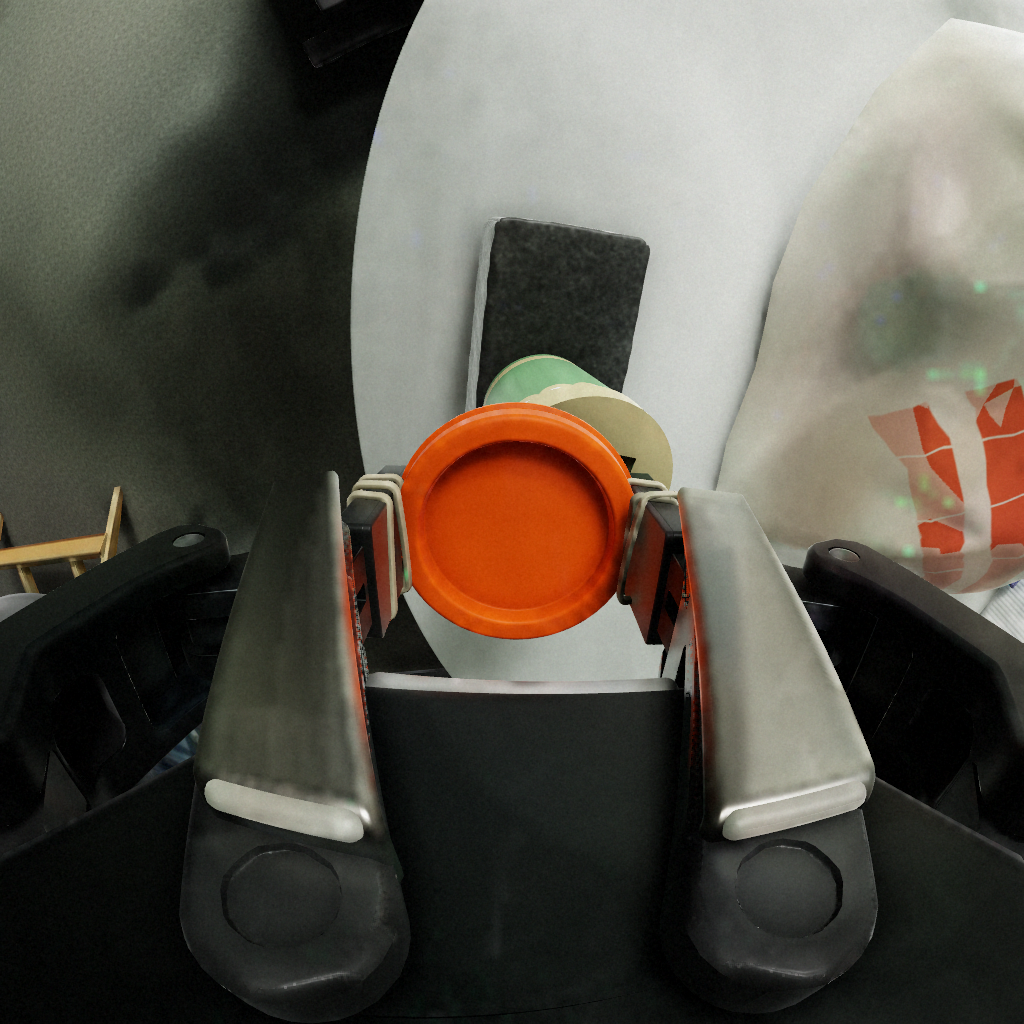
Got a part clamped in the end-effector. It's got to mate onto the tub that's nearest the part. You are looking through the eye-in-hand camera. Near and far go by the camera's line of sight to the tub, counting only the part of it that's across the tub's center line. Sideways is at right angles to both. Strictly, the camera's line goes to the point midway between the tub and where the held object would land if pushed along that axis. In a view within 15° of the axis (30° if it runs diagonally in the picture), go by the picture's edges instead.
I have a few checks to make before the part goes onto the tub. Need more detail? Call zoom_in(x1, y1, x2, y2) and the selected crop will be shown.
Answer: zoom_in(210, 130, 790, 710)
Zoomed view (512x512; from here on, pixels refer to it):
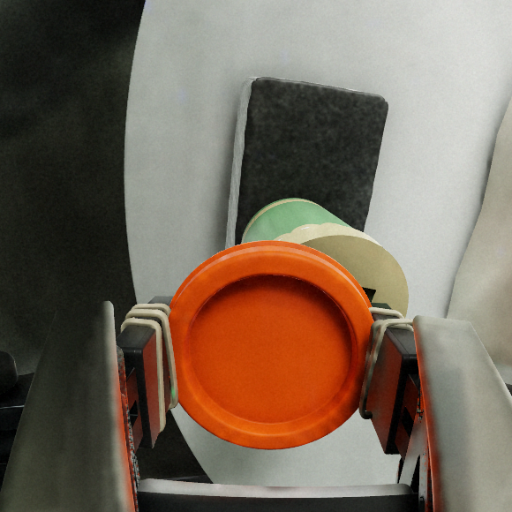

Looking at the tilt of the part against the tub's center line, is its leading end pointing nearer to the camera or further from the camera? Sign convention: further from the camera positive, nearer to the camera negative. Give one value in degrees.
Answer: +16

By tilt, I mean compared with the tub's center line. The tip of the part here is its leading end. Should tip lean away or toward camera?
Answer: toward

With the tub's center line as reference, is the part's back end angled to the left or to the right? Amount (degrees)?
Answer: left, 4 degrees

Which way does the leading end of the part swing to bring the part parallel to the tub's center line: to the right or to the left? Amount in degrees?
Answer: left, 4 degrees

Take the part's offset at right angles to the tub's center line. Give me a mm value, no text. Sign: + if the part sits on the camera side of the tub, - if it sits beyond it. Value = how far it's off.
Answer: 6.7

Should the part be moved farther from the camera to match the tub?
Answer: Yes
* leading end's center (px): (270, 348)
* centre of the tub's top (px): (330, 316)
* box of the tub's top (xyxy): [244, 235, 409, 383]
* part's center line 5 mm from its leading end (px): (270, 356)
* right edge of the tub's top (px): (408, 284)
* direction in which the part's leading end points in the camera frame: [0.01, -0.36, 0.93]
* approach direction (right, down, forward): [-0.16, -0.55, 0.82]
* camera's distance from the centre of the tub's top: 11.9 cm
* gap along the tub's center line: 12.2 mm
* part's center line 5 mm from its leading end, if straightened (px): (273, 361)
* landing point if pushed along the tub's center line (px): (262, 321)
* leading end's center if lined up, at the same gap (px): (343, 342)
